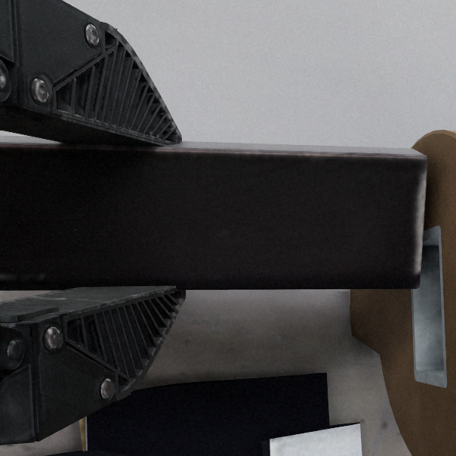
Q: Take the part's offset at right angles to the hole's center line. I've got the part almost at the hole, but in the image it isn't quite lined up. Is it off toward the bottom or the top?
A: top

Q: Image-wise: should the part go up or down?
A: Down

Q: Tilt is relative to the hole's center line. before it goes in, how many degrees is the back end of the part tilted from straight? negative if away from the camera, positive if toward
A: -10°

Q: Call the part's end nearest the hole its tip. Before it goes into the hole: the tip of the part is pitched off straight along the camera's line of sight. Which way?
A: Toward the lens
